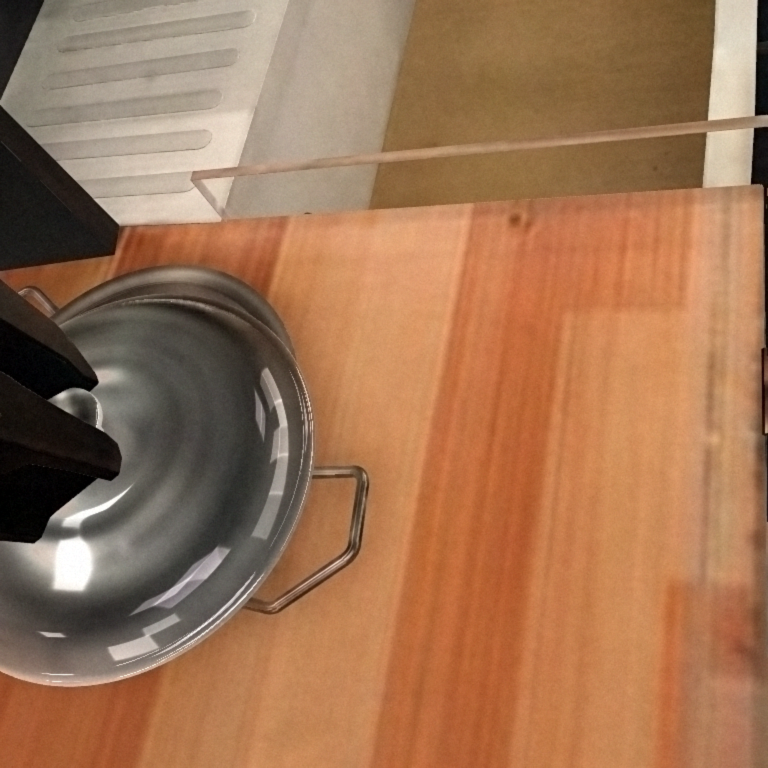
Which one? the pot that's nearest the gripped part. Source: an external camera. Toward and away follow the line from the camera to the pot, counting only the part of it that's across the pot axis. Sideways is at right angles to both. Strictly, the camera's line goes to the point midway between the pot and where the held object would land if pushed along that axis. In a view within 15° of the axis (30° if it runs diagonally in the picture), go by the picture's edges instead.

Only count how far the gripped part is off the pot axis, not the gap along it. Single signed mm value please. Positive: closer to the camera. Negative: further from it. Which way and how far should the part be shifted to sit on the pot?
-17.5

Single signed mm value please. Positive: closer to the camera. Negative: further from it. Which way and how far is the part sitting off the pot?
17.5

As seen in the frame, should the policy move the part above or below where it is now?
Above

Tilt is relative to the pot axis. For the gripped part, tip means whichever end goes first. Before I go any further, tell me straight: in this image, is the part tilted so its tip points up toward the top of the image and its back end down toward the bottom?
No

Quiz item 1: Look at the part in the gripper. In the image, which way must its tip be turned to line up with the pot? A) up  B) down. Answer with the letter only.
A

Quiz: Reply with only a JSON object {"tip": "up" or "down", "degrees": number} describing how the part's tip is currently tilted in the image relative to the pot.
{"tip": "down", "degrees": 6}

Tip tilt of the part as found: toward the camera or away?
As found, the tip is tilted 3° away from the camera.

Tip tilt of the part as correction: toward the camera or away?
As correction, the tip should be tilted 3° toward the camera.
